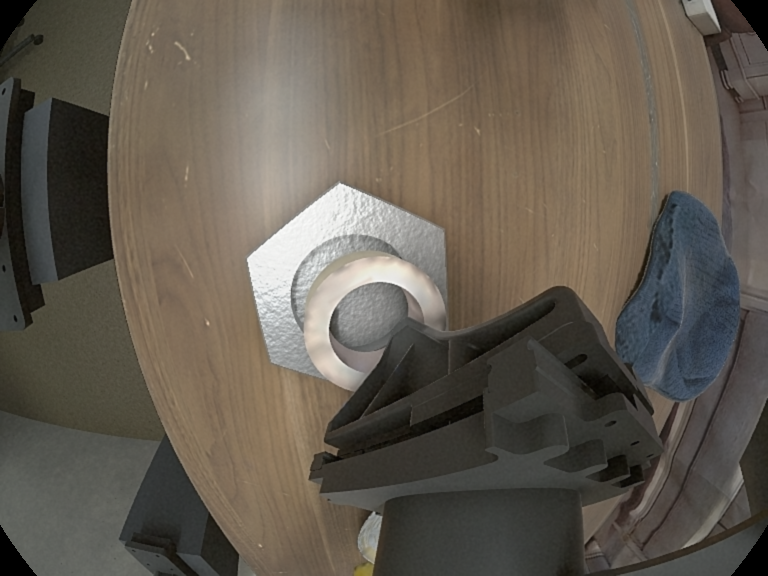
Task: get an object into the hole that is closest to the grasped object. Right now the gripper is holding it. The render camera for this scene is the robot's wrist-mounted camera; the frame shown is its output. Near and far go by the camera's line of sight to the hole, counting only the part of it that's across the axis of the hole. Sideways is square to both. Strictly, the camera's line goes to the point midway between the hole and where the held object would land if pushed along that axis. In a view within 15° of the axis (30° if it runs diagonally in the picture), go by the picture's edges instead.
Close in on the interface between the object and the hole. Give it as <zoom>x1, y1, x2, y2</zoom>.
<zoom>220, 200, 510, 490</zoom>
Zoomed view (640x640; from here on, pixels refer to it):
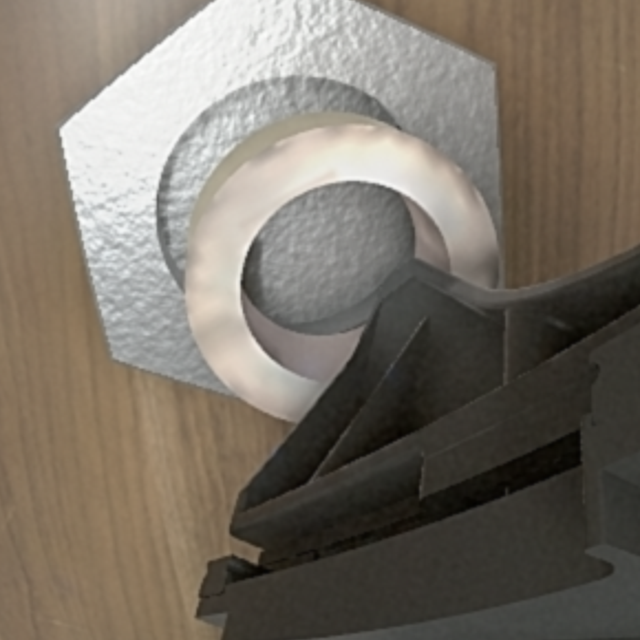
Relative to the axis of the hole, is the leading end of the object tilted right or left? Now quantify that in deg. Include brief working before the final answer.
Leading end at (327, 250)
20 mm back along its center line: (343, 277)
If it were straight, that would be at (341, 282)
The difference has a component of 3.1 px right
At about 4.49 px/mm, that's 3.1 / 4.49 = 0.7 mm
Its rear end leans asin(0.7 / 20) = 2° that way, so its leading end points left
So: 2° left
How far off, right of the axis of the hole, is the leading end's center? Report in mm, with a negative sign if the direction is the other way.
3.5
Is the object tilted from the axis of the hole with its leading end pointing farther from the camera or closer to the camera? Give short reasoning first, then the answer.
If it were straight, the object would be seen about 23° from end-on
It's seen about 20° from end-on
Its rear end leans 23 - 20 = 3° closer to the camera, so its leading end points farther from the camera
So: Farther
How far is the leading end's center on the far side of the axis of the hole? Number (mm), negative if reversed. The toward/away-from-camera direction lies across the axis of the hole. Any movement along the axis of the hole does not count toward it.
10.0
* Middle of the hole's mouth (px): (296, 216)
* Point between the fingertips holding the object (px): (429, 285)
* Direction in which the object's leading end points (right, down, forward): [-0.22, -0.22, 0.95]
